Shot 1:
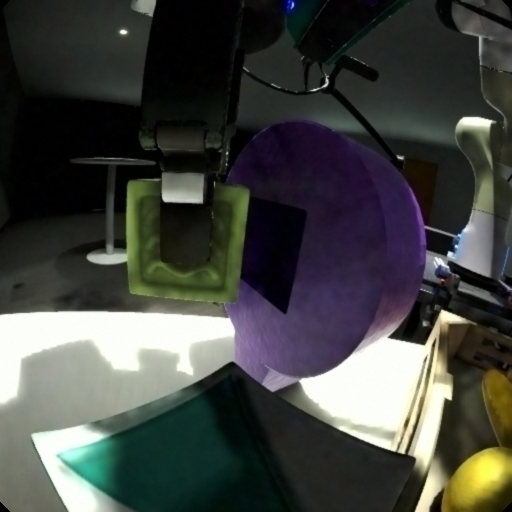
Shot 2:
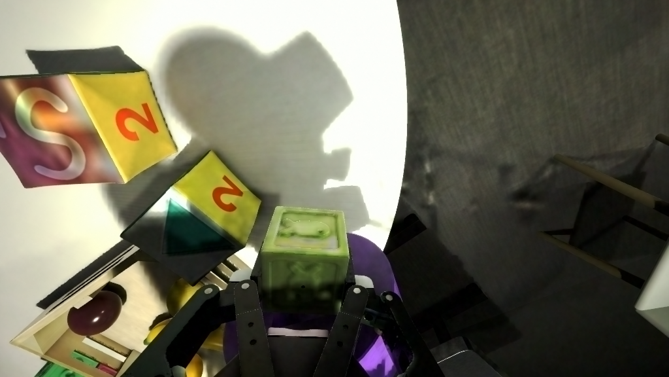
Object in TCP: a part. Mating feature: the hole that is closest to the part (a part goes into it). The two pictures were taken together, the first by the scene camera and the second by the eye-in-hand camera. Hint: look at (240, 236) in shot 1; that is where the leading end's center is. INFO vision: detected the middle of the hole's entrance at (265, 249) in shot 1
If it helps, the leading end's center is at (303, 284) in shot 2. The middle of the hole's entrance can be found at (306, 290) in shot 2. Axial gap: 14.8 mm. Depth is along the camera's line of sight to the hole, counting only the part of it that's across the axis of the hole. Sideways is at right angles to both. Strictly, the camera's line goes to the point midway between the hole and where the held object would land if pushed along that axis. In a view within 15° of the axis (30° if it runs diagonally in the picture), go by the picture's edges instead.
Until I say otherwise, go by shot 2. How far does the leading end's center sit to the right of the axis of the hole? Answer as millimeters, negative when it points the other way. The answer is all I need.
0.9
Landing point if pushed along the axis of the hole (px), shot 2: (310, 296)
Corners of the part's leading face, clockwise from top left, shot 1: (243, 185), (250, 188), (237, 305), (234, 265)
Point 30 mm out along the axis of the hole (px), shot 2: (291, 265)
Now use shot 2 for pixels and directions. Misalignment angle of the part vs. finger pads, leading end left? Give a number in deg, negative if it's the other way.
0
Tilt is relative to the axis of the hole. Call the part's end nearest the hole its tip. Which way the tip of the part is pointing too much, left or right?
It points too much to the left.
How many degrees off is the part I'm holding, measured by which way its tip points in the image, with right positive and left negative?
-23°
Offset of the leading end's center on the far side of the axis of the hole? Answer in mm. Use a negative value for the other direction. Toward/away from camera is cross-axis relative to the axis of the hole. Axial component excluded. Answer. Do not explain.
-7.9
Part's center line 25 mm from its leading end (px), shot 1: (194, 232)
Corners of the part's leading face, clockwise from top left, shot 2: (275, 258), (336, 261), (339, 316), (261, 313)
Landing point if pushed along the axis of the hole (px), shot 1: (263, 236)
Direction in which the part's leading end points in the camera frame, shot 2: [-0.11, 0.89, 0.44]
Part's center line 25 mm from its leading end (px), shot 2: (305, 259)
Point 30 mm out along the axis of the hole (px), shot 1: (216, 251)
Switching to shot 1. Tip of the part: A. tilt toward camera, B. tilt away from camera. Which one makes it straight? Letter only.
B
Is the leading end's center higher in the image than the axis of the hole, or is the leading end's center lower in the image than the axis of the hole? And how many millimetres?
Higher, 7.6 mm
